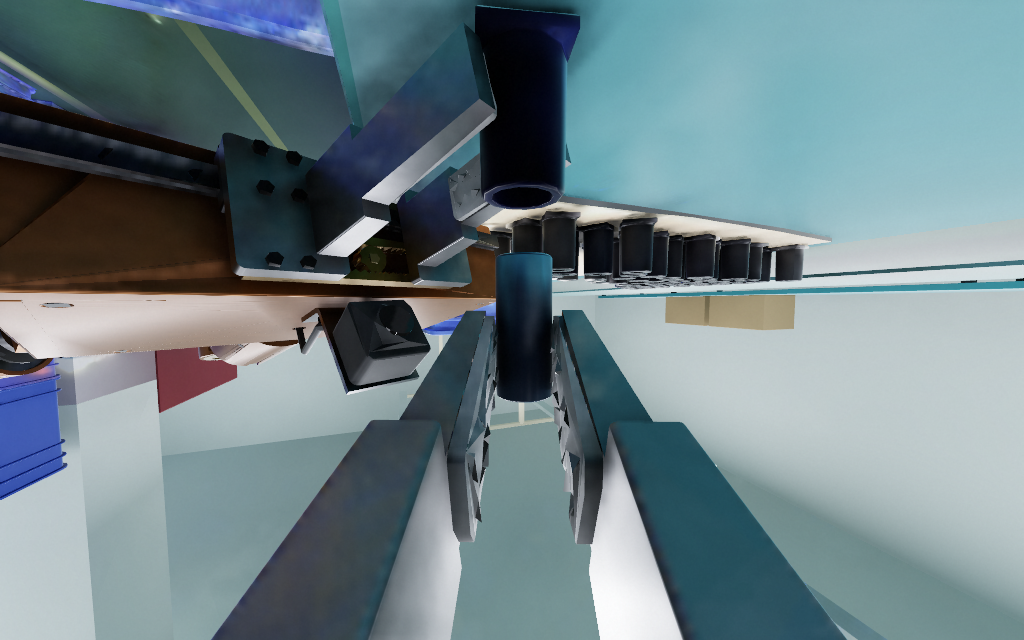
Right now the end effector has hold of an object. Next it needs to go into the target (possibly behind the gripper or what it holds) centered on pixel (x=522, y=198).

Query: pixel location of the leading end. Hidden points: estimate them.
(523, 256)
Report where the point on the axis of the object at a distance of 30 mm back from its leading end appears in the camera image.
(524, 390)
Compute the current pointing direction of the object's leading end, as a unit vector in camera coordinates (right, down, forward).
[0.00, -1.00, -0.04]
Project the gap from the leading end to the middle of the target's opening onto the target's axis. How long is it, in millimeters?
13.7 mm
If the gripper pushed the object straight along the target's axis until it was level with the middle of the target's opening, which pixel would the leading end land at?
(523, 193)
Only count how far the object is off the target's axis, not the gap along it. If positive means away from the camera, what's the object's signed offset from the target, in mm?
-3.5 mm
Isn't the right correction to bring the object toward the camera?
No
